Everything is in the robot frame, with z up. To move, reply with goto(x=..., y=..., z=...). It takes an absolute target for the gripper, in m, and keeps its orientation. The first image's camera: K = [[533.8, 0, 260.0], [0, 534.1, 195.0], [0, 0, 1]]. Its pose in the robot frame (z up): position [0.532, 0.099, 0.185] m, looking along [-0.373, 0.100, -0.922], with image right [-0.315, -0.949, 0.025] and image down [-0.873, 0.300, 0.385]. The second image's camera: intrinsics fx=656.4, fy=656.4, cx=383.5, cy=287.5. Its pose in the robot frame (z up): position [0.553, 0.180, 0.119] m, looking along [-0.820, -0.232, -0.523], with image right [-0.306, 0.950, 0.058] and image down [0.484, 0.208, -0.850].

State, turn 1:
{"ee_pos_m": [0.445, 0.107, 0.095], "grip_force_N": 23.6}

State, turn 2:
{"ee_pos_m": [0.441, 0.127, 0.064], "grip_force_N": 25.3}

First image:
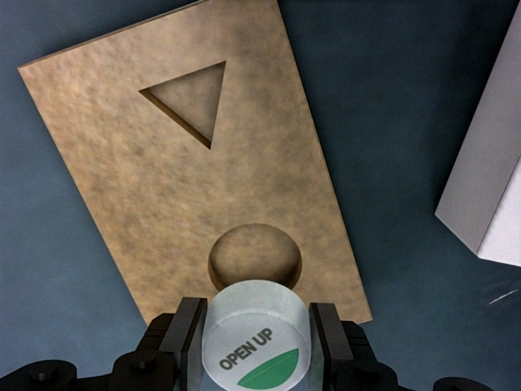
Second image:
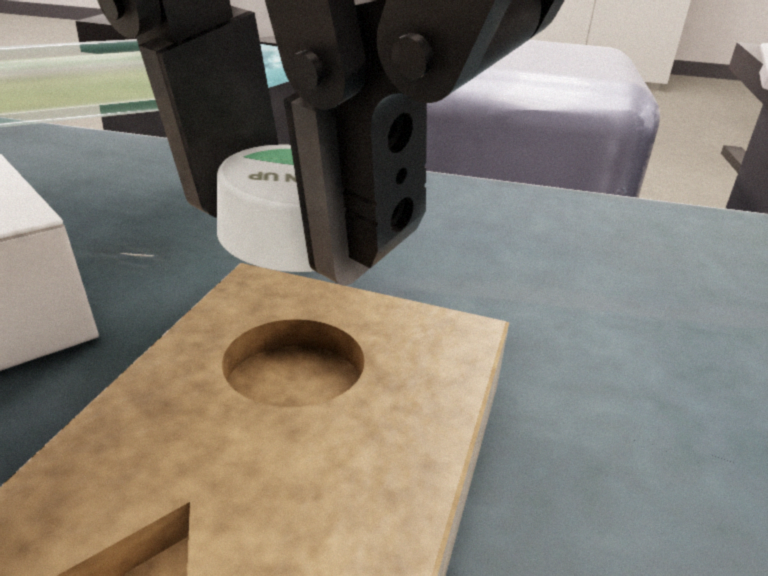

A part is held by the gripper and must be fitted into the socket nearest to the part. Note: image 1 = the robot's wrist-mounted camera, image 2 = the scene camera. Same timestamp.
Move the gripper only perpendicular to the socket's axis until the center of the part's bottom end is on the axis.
goto(x=0.442, y=0.127, z=0.064)
